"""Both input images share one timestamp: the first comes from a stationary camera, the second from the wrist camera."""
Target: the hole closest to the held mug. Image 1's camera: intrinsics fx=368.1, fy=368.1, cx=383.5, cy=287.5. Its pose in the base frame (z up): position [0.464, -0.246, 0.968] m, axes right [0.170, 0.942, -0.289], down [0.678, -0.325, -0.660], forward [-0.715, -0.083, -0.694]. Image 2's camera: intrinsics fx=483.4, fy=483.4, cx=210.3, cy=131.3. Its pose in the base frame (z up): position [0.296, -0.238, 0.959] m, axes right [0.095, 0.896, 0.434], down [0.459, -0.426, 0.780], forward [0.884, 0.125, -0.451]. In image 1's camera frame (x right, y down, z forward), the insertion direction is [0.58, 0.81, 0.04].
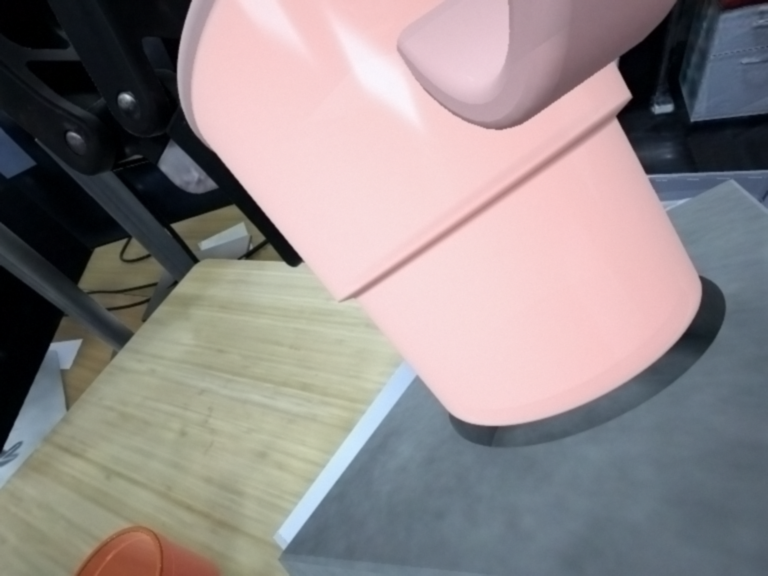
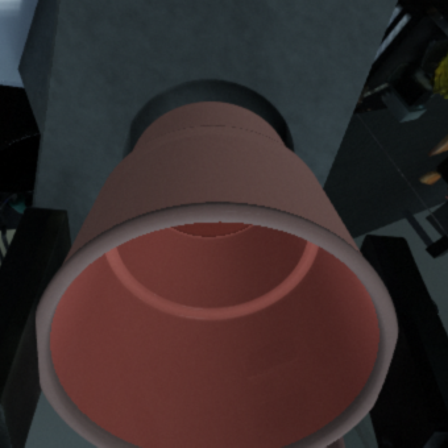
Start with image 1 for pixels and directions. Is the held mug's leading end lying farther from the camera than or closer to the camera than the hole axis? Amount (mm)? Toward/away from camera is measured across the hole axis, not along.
3 mm closer
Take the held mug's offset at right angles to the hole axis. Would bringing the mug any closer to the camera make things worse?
Yes
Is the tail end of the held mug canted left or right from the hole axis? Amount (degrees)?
1° right
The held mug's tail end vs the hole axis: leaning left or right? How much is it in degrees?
1° right
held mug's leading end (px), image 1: (554, 341)
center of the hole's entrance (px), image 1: (559, 348)
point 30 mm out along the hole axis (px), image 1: (470, 220)
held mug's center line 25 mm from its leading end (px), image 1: (478, 230)
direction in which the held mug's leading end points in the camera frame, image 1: [0.58, 0.82, 0.05]
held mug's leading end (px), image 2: (209, 173)
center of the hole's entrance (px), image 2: (208, 161)
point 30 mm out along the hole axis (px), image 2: (209, 218)
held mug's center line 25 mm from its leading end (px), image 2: (211, 223)
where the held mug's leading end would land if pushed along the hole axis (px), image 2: (209, 169)
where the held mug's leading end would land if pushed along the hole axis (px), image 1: (562, 354)
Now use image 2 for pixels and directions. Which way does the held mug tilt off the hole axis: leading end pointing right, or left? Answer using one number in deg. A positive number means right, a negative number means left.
-1
